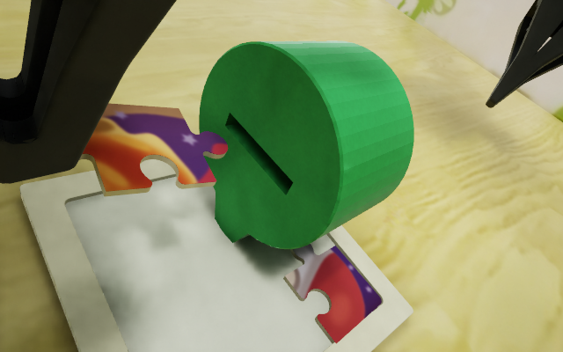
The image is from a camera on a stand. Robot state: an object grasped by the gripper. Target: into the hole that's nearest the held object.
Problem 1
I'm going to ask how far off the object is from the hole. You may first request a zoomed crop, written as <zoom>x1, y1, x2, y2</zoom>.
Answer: <zoom>50, 0, 370, 320</zoom>
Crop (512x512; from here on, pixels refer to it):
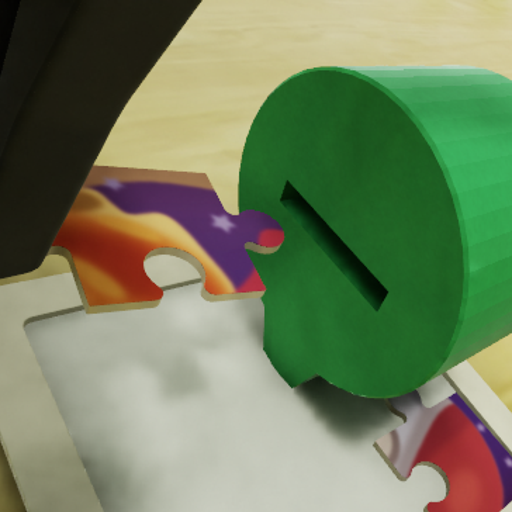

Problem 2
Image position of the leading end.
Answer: x=279, y=231

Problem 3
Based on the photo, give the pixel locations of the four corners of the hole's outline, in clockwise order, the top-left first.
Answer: x=287, y=179, x=388, y=291, x=377, y=312, x=279, y=201

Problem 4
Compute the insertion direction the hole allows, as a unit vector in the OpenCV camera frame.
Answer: [0.70, -0.25, 0.67]

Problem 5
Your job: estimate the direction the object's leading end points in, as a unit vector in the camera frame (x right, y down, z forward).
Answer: [0.72, -0.06, 0.69]

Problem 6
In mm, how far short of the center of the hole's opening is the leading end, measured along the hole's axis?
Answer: 6.6 mm

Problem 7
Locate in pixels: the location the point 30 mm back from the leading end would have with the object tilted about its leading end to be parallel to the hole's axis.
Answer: x=131, y=267

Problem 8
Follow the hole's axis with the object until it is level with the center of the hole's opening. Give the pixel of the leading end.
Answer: x=305, y=225

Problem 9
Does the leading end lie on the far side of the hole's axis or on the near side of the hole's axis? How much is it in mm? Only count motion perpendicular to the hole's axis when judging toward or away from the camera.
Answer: far side, 6.2 mm

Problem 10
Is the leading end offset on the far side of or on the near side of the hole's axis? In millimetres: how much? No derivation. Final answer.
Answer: far side, 6.2 mm

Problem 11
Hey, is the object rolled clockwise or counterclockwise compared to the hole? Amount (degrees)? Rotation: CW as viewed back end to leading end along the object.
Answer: clockwise, 5°

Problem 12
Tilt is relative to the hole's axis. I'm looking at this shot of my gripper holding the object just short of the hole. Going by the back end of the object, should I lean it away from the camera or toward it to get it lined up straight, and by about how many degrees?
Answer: Away from the camera, 2°

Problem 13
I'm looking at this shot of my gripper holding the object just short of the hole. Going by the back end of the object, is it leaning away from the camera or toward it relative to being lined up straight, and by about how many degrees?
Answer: Toward the camera, 2°
